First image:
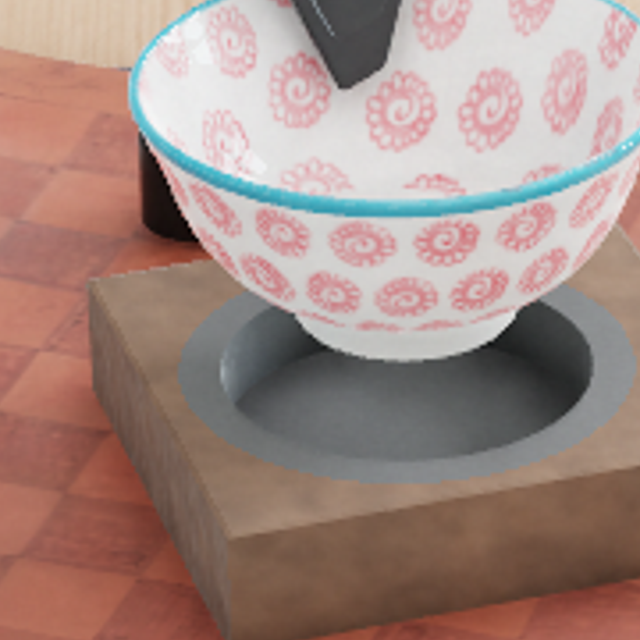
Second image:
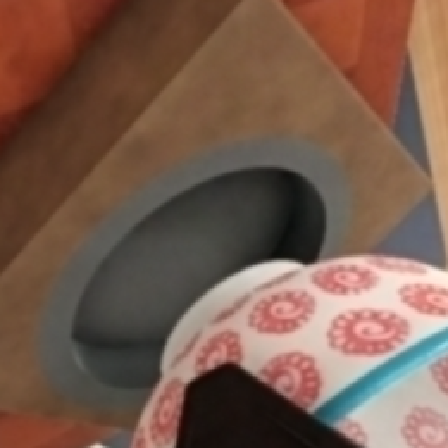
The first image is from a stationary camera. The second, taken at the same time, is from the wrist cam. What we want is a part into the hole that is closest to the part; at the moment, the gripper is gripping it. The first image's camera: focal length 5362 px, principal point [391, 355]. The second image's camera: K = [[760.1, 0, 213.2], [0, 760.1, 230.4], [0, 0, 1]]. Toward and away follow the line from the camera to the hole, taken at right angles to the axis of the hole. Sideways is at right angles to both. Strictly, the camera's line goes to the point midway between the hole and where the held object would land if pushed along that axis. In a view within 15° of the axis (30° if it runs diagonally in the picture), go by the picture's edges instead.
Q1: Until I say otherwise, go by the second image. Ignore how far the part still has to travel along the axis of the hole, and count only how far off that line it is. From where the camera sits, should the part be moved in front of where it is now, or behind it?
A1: in front

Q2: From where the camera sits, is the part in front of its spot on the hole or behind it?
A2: behind
